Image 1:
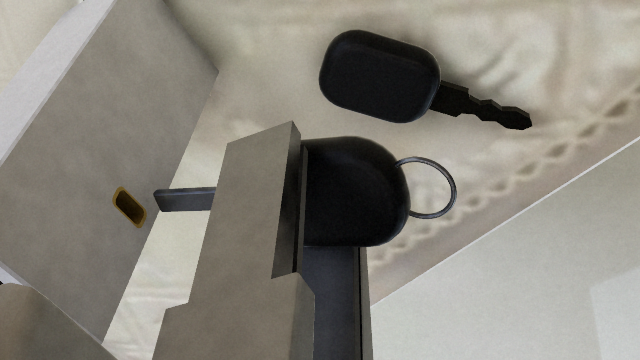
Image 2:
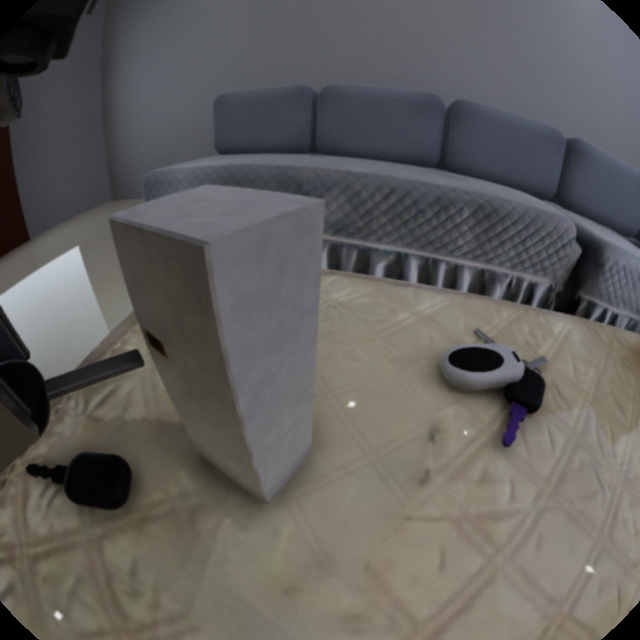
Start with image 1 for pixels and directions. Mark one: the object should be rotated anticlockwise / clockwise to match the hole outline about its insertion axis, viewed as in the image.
anticlockwise
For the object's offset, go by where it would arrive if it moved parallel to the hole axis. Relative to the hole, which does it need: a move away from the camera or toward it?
toward
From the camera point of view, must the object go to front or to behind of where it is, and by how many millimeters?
To front, 5.6 mm
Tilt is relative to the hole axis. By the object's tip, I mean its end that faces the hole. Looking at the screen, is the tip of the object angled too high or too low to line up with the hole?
Too high
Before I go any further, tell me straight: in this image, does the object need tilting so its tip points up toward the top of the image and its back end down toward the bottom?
No
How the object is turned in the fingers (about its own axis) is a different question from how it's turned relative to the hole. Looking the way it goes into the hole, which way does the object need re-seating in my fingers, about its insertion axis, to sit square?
Counterclockwise
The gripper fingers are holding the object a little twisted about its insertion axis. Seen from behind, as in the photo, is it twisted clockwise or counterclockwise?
Clockwise
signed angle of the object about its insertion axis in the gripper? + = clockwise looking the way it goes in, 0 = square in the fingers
+15°
